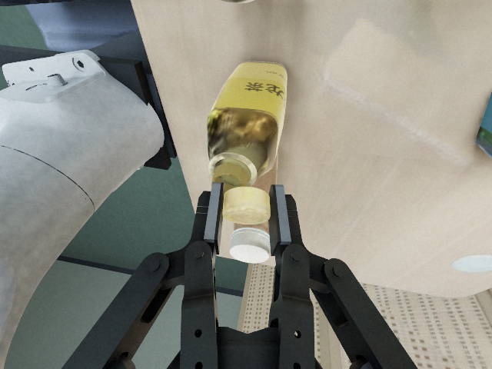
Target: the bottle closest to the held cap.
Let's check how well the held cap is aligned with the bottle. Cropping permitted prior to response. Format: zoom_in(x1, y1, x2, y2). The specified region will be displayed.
zoom_in(180, 160, 310, 290)
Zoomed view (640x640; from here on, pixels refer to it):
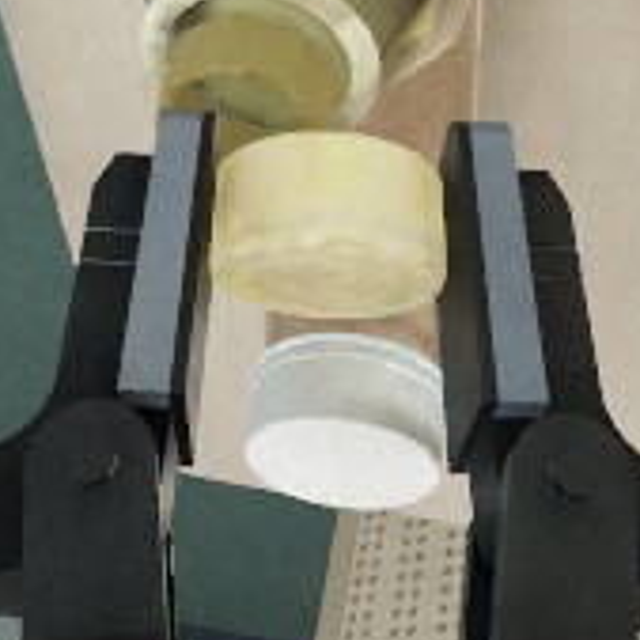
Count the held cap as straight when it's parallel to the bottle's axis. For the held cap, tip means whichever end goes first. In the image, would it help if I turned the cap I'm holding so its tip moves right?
Yes
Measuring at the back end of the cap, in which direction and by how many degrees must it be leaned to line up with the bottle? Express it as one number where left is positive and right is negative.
+10.9°
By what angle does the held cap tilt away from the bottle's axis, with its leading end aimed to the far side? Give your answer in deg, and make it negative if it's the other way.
-11.9
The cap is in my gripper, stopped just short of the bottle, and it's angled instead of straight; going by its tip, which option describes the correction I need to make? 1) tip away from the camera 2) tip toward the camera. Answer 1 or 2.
1
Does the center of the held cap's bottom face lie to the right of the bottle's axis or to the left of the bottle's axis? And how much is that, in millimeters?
right, 13.3 mm
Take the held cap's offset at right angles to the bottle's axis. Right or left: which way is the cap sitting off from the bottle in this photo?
right
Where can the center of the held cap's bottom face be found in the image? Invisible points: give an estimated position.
(327, 181)
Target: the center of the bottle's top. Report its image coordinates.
(239, 130)
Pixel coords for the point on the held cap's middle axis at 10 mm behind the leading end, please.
(324, 252)
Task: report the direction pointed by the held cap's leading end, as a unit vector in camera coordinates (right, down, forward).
[0.04, -0.87, 0.49]
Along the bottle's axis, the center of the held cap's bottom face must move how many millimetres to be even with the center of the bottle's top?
6.8 mm
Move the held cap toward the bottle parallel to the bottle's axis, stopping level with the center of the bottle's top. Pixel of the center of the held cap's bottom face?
(336, 143)
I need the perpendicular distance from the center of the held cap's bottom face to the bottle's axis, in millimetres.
13.6 mm
